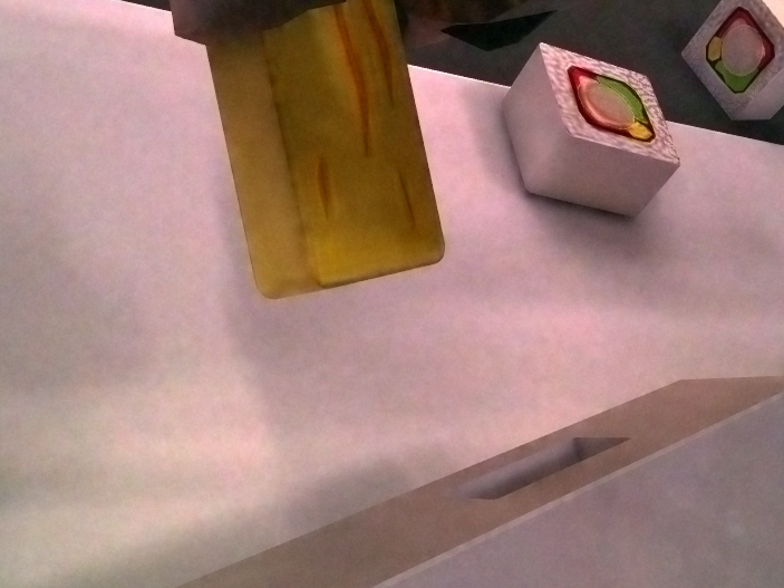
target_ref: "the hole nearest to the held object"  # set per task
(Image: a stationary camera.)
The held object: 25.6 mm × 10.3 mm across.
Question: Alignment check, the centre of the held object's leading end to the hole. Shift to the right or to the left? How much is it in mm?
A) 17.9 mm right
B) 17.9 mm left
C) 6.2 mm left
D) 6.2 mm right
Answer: A

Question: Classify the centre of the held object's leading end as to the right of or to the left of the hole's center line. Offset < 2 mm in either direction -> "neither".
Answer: left

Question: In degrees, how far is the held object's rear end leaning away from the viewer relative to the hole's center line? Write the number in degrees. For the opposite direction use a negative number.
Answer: +1

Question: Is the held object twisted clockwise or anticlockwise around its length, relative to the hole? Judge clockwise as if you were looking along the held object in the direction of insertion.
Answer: anticlockwise

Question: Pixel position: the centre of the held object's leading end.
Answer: (358, 281)

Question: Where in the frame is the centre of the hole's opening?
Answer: (537, 465)

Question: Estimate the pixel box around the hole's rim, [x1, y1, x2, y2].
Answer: [435, 437, 633, 499]

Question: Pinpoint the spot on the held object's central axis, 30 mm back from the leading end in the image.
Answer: (310, 52)

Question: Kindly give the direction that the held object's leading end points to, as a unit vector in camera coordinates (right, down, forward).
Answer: [0.20, 0.98, 0.01]

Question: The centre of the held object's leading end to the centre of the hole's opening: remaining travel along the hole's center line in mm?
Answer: 28.2 mm

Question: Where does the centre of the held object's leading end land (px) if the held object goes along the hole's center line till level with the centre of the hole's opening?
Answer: (402, 495)

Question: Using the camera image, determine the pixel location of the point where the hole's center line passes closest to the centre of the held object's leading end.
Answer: (494, 253)

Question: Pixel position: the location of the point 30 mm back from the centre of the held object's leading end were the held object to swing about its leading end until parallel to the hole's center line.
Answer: (311, 51)
